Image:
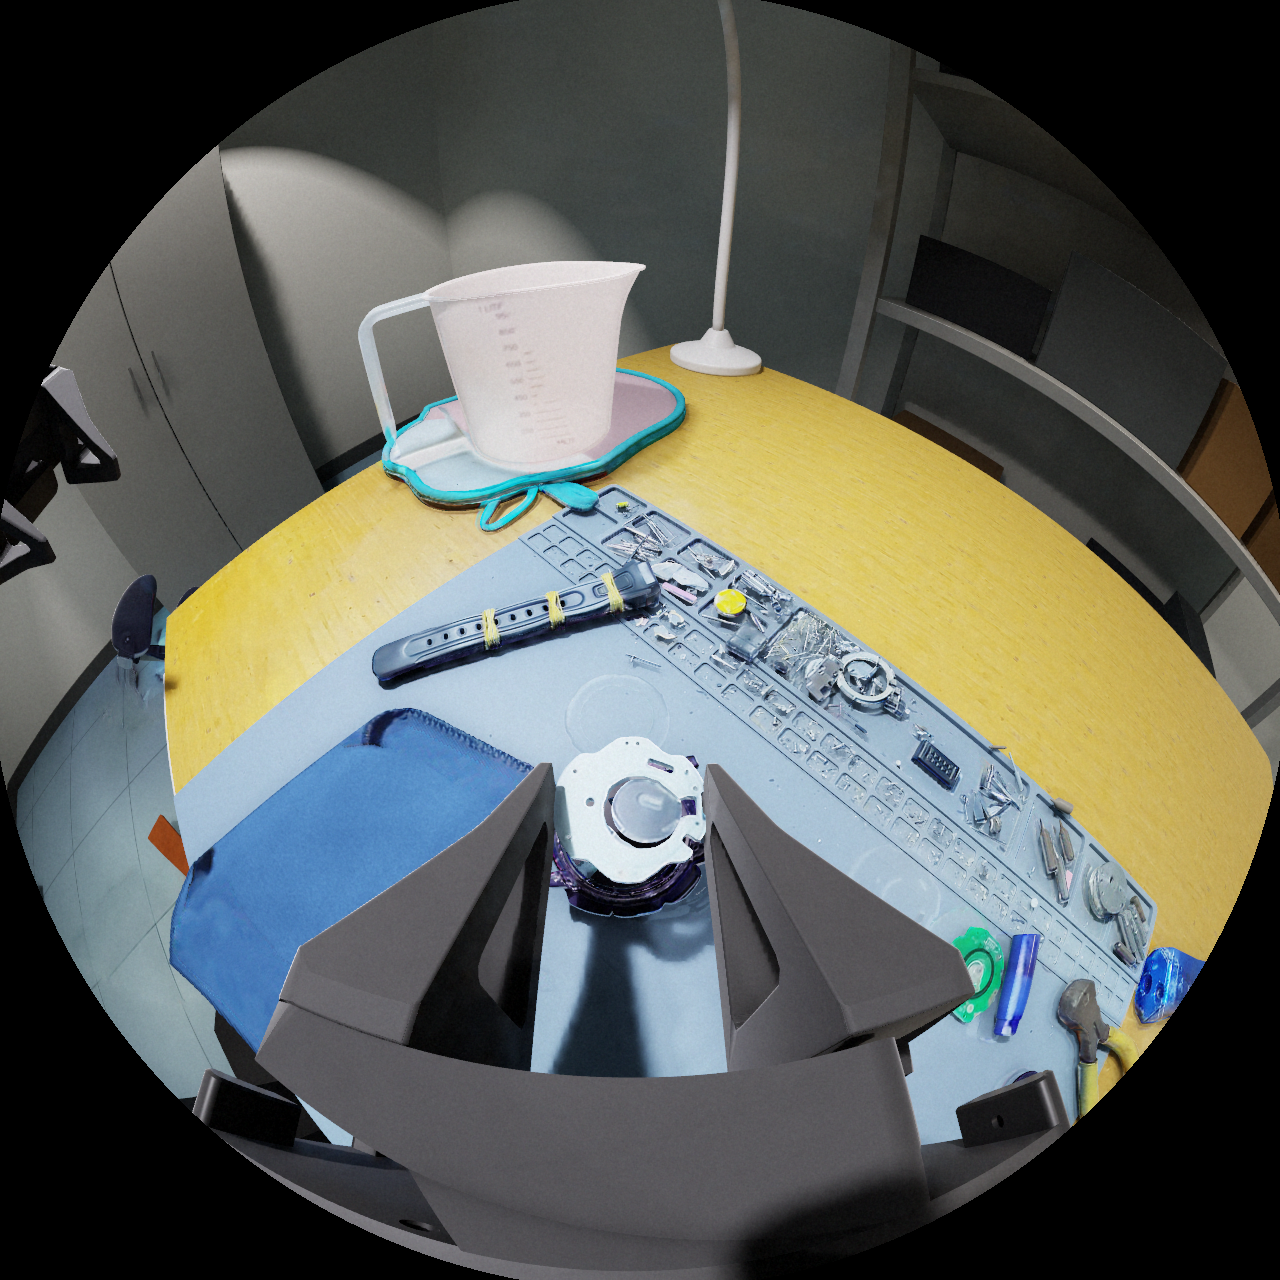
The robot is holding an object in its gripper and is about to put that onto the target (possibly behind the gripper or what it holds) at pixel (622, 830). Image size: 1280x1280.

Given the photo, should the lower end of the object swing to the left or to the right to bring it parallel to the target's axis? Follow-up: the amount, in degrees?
Left, 1°
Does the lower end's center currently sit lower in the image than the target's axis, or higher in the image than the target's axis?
Lower
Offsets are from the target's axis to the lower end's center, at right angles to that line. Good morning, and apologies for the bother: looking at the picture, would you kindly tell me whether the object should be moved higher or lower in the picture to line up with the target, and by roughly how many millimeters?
Higher, by 2 mm
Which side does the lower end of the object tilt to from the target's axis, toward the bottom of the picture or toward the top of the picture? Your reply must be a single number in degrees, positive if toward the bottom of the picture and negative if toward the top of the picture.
+2
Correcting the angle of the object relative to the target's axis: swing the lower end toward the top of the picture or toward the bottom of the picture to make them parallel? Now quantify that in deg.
Up, 2°
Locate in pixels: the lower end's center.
(630, 809)
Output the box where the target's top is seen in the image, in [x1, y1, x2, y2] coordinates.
[564, 776, 681, 887]
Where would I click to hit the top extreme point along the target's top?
(623, 775)
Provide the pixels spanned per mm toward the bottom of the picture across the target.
2.9
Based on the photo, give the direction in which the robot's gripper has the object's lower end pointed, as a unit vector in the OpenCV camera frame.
[0.02, 0.62, 0.78]
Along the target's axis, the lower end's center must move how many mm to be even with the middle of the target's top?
Can't tell exactly when looking along the axis: roughly 25 to 41 mm. A look from the side would help.
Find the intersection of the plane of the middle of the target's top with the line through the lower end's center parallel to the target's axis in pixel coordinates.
(631, 834)
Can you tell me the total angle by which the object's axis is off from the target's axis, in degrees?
2°
